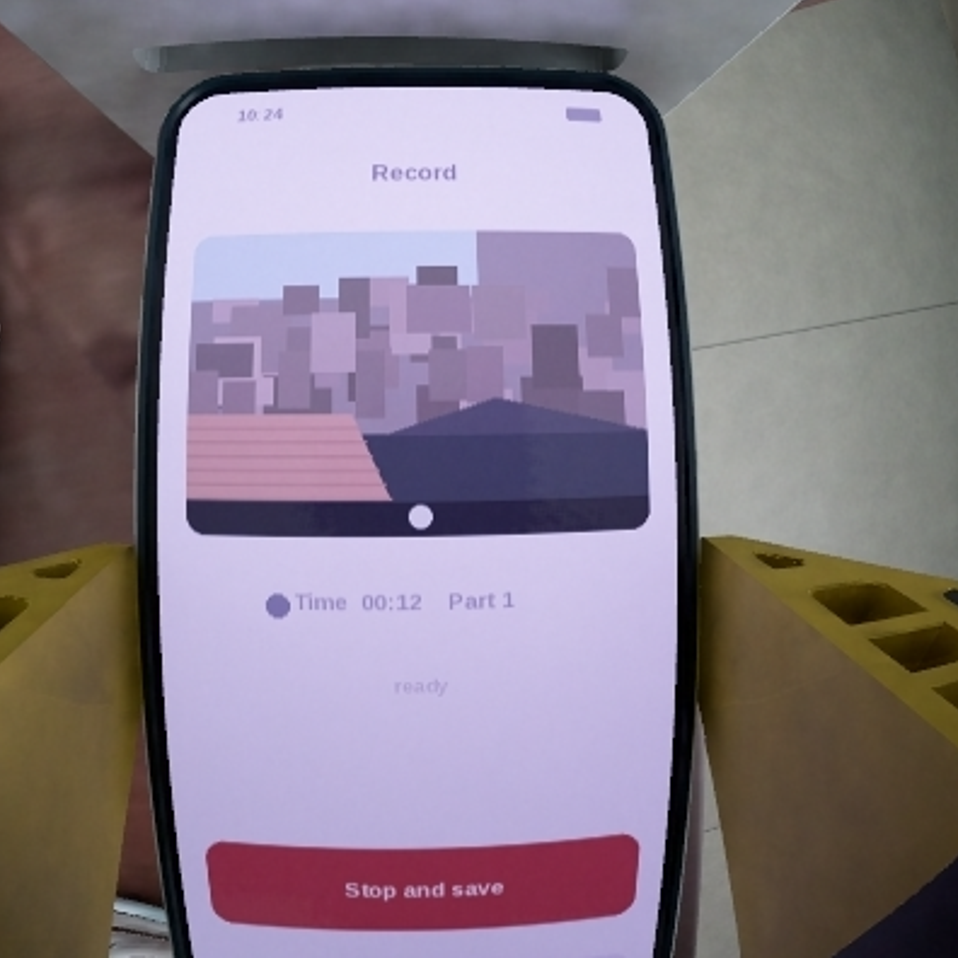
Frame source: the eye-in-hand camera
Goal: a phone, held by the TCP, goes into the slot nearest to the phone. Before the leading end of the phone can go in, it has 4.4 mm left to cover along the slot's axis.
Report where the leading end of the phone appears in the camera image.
(413, 75)

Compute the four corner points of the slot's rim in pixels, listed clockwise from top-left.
(127, 49), (632, 49), (613, 74), (147, 74)

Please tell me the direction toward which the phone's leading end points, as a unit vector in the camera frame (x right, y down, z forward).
[-0.01, -0.99, 0.15]

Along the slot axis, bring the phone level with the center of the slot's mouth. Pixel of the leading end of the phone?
(413, 49)

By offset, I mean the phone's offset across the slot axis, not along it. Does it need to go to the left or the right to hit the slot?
left

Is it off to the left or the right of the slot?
right

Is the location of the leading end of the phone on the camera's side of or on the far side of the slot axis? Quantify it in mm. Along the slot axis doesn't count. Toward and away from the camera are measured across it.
Camera's side, 0.4 mm

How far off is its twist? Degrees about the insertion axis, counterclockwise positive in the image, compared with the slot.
+2

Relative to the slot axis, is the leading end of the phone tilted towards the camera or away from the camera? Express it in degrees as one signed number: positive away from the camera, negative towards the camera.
+10

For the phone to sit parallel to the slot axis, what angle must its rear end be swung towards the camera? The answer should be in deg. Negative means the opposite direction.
-10
